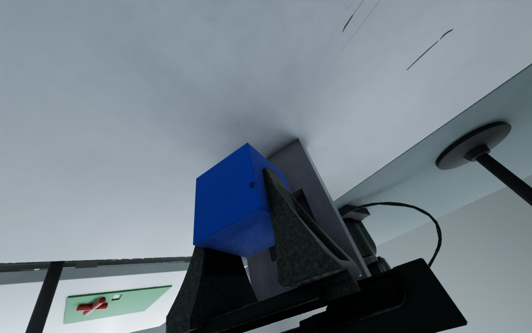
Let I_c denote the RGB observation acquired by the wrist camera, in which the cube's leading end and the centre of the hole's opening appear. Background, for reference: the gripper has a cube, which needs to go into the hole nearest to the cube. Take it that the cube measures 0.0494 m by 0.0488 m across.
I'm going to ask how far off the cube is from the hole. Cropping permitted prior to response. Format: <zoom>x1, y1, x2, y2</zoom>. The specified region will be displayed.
<zoom>200, 140, 360, 300</zoom>
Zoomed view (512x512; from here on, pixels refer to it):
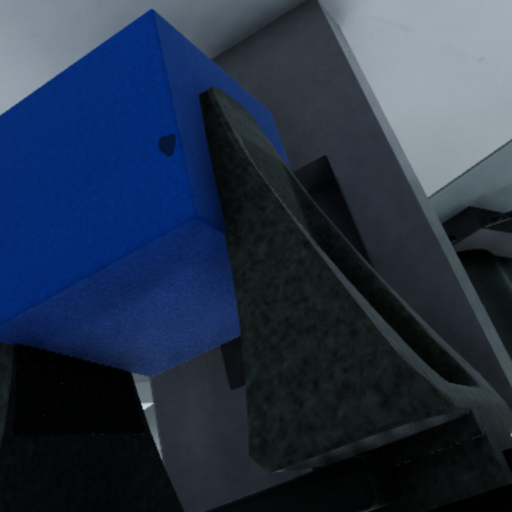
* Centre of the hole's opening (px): [280, 267]
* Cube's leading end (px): [215, 238]
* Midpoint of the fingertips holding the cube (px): [139, 167]
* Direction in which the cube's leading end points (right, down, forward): [0.56, 0.47, 0.68]
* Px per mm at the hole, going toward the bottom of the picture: 3.6
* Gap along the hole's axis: 34.5 mm
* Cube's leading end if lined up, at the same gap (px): [216, 235]
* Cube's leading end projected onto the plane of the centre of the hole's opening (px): [280, 269]

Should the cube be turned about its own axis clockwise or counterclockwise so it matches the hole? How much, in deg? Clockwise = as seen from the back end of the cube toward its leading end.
0°

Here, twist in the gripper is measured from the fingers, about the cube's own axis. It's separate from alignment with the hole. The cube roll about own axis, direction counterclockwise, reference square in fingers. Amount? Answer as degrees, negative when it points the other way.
0

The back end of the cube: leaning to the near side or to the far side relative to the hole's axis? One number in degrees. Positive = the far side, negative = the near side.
+3

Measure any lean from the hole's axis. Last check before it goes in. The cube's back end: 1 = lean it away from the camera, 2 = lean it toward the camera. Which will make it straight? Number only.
2
